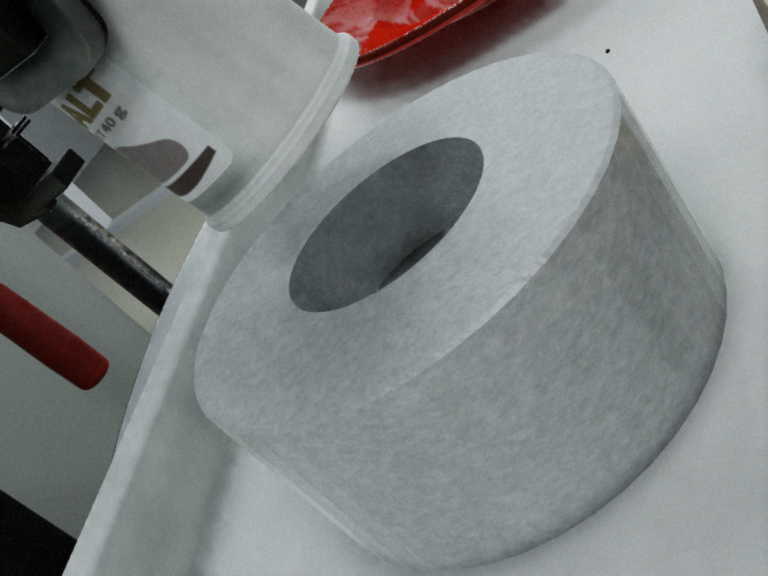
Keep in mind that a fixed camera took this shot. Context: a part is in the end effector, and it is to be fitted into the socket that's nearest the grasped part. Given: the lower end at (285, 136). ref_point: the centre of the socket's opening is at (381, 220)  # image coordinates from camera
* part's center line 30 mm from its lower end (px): (150, 33)
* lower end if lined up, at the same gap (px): (308, 135)
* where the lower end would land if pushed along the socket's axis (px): (355, 216)

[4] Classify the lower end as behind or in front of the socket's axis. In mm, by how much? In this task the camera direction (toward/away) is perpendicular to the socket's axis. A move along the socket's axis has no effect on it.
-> behind, 10 mm

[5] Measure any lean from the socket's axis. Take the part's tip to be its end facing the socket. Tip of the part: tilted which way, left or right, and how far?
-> 12° to the right

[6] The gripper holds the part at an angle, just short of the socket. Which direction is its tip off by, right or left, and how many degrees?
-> Right, 12 degrees
